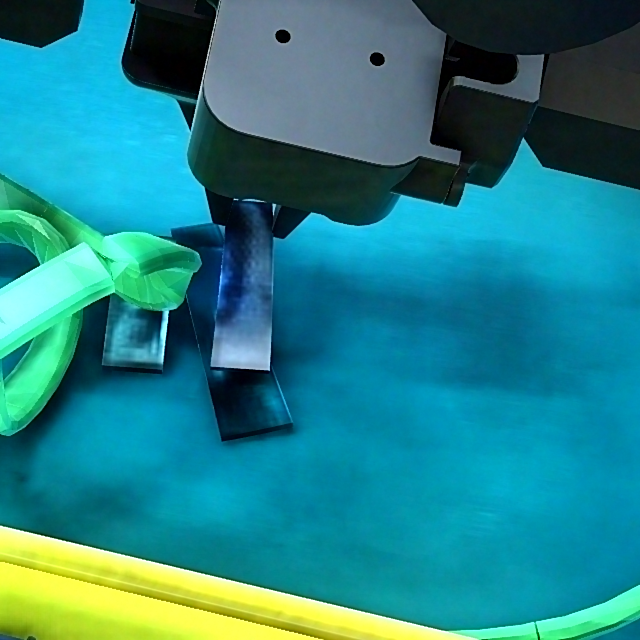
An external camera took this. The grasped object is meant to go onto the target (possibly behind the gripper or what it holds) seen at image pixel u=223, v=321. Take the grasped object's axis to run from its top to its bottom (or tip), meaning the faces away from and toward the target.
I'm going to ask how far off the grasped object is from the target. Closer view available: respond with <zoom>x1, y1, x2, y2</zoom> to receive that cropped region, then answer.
<zoom>80, 90, 440, 450</zoom>
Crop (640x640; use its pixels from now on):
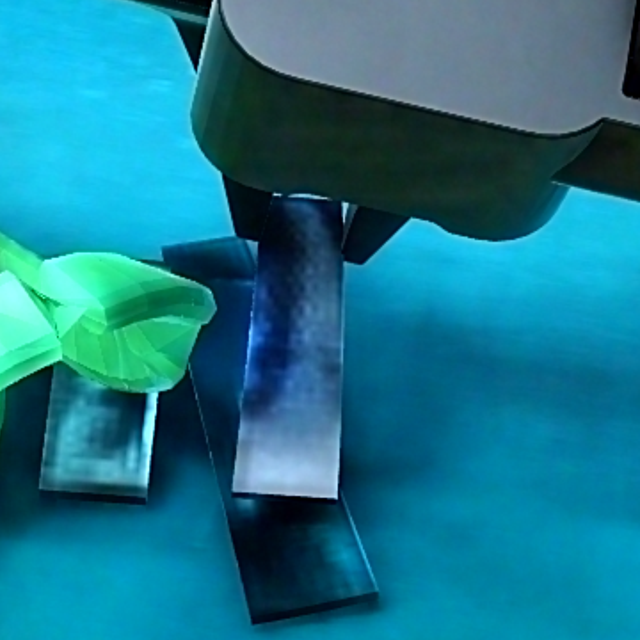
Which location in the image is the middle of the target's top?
(255, 411)
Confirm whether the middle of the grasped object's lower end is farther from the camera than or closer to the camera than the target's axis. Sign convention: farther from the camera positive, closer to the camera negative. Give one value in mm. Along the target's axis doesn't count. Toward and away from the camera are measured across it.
4
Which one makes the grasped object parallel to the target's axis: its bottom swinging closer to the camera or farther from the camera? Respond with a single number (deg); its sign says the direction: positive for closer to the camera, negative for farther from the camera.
13
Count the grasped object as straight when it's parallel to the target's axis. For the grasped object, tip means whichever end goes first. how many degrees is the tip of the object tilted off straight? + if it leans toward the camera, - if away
-13°
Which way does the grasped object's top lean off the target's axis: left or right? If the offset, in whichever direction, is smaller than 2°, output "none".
right
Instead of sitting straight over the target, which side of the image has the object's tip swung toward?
Left
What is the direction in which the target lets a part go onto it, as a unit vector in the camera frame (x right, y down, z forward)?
[-0.03, 0.76, 0.64]
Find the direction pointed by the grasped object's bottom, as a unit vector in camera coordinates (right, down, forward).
[-0.12, 0.60, 0.79]
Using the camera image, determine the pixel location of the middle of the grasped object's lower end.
(291, 346)
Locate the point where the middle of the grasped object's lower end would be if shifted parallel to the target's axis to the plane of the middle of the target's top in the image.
(291, 393)
